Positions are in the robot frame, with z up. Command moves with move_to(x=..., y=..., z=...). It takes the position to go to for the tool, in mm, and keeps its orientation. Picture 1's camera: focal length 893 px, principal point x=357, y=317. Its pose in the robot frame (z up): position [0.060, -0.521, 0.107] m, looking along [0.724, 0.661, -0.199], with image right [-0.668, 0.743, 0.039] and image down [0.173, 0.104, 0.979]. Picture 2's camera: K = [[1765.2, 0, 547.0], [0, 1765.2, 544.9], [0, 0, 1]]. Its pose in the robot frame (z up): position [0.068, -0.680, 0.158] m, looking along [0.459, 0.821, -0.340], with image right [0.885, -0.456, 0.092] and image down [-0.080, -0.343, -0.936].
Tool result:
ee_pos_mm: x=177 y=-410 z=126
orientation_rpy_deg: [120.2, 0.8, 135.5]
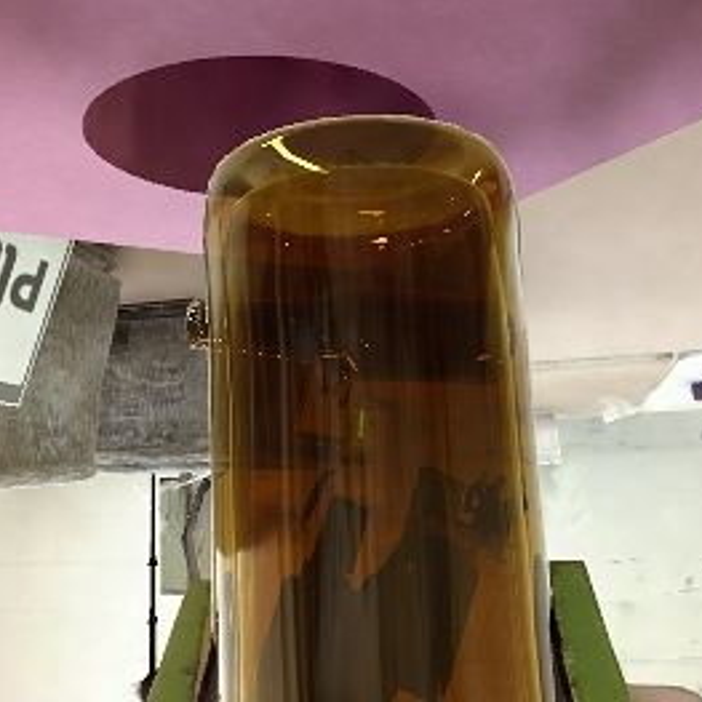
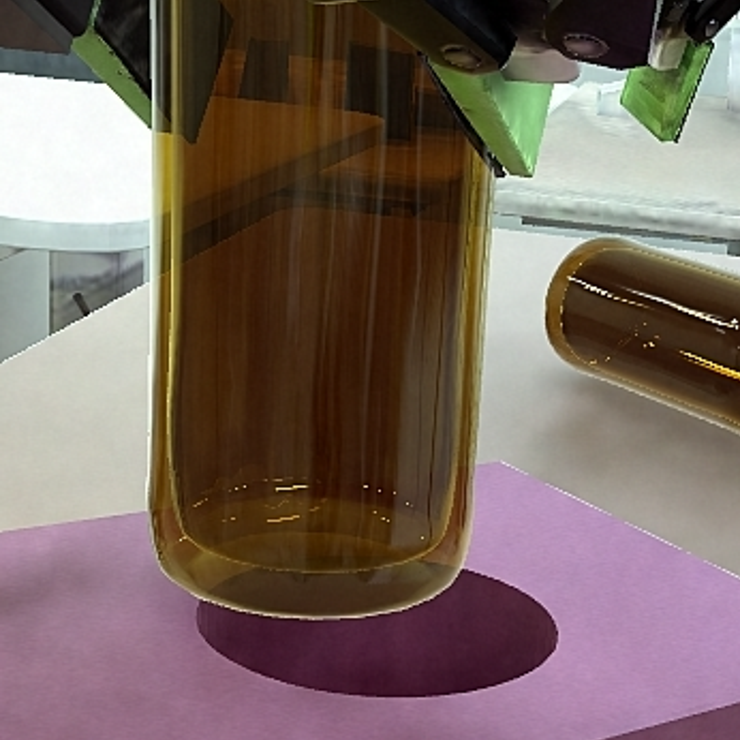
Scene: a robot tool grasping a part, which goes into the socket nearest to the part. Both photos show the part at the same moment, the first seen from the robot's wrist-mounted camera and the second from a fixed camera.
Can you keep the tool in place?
move_to(x=177, y=-410, z=126)
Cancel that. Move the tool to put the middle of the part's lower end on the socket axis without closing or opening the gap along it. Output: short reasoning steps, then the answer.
Now at x=177 y=-410 z=126
Move by x=6 y=-15 z=0
x: 177 + 6 = 183
y: -410 - 15 = -425
z: 126 + 0 = 126
Answer: move_to(x=183, y=-425, z=126)
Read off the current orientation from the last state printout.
[120.2, 0.8, 135.5]
